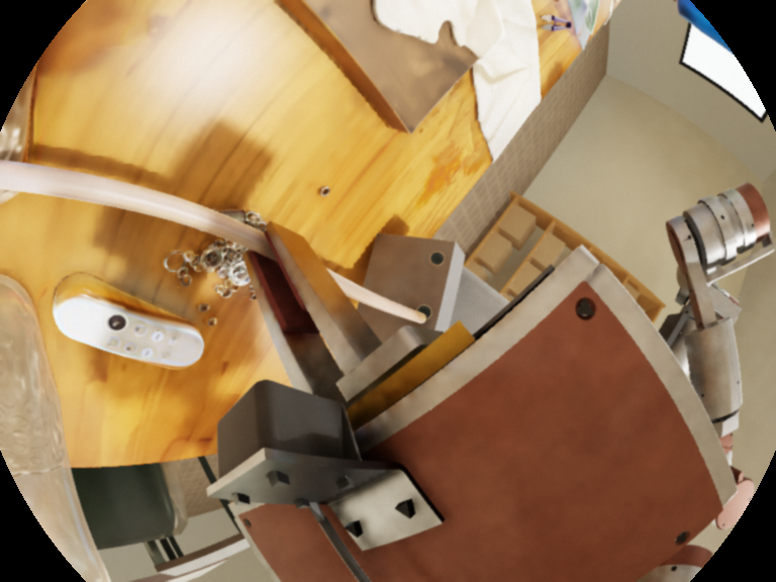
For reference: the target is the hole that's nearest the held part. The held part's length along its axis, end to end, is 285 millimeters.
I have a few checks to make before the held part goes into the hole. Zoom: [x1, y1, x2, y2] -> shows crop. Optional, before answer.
[350, 270, 460, 380]
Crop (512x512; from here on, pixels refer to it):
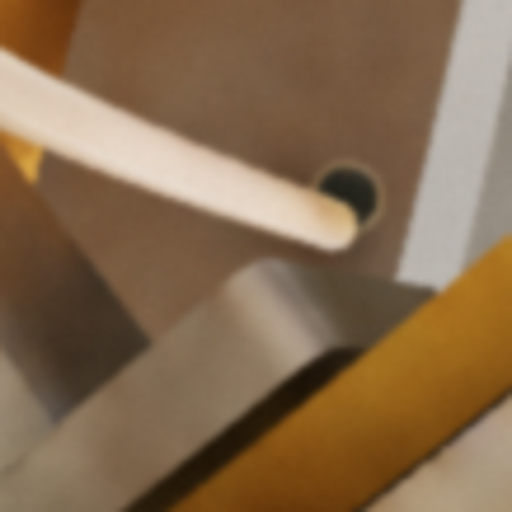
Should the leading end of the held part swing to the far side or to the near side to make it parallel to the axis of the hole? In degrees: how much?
Far side, 6.4°
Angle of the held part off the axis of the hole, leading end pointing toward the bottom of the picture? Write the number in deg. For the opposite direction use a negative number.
1.3
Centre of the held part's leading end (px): (334,226)
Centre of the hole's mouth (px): (347,197)
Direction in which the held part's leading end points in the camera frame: [0.53, 0.24, 0.81]
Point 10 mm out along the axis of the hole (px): (327,190)
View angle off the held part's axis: 27.5°
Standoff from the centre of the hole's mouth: 2.7 mm
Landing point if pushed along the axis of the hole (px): (339,227)
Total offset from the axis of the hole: 5.6 mm
